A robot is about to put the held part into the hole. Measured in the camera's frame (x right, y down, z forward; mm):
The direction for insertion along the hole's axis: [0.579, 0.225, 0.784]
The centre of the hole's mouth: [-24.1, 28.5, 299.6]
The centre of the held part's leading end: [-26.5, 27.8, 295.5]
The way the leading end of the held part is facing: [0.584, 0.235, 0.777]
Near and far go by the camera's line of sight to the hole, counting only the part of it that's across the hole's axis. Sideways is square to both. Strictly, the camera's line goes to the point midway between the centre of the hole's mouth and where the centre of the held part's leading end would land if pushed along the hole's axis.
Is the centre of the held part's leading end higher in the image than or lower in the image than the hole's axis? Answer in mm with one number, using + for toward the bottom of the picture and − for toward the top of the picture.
0
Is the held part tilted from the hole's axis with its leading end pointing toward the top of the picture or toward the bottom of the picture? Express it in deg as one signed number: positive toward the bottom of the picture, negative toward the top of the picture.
1
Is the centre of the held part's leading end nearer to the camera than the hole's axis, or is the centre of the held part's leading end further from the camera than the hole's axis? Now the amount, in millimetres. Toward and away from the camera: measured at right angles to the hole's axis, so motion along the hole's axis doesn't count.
1 mm nearer
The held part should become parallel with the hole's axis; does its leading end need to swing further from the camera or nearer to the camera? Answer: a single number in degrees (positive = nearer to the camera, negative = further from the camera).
-1
